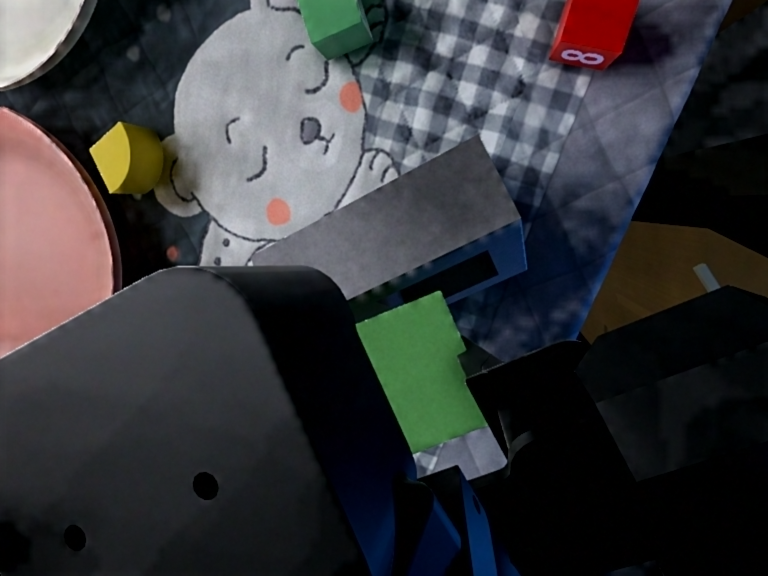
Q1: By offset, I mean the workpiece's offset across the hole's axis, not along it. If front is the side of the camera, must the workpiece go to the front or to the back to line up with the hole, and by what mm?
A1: To the back, 18.8 mm.
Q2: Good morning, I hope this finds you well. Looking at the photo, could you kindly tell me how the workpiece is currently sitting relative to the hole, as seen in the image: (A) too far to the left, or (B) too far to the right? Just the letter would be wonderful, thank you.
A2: A
